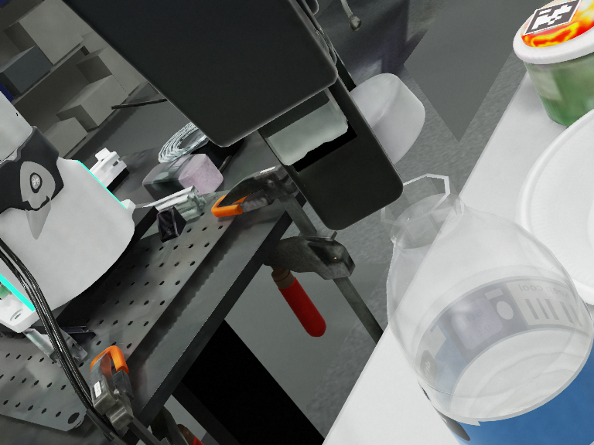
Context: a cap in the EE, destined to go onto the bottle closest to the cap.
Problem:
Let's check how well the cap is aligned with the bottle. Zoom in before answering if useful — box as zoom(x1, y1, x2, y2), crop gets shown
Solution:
zoom(240, 60, 550, 370)
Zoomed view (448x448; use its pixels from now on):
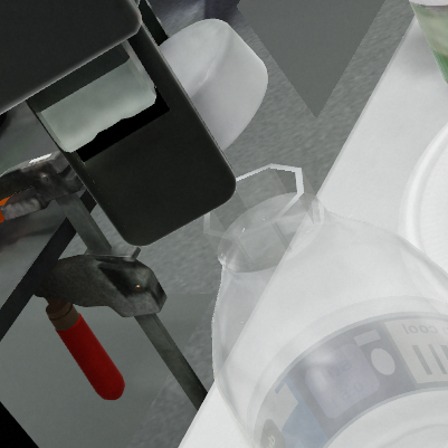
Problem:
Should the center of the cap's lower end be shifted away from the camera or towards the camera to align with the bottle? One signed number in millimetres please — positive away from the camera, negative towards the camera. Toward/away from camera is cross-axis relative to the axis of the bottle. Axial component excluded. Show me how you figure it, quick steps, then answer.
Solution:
Lower end at (205, 121), bottle at (252, 201)
Gap along the axis ≈ 29.0 mm
Pushed straight on, it lands at (272, 236)
Its miss has a component of 41.1 px towards the camera
Scale that way ≈ 2.61 px/mm
Offset = 41.1 / 2.61 = 15.7 mm
Answer: 15.7
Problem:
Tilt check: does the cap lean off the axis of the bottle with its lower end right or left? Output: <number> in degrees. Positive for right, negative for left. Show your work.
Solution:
Lower end at (205, 121)
10 mm back along its center line: (169, 85)
If it were straight, that would be at (179, 78)
The difference has a component of 12.3 px left
At about 5.66 px/mm, that's 12.3 / 5.66 = 2.2 mm
Its upper end leans asin(2.2 / 10) = 13° that way, so its lower end points right
Answer: 13
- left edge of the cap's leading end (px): (145, 175)
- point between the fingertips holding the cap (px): (169, 170)
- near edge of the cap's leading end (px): (224, 154)
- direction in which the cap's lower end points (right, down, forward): [0.69, 0.60, 0.41]
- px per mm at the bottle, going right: 4.8
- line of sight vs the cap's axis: 65 deg
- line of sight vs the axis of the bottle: 59 deg
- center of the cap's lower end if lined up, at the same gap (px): (187, 91)
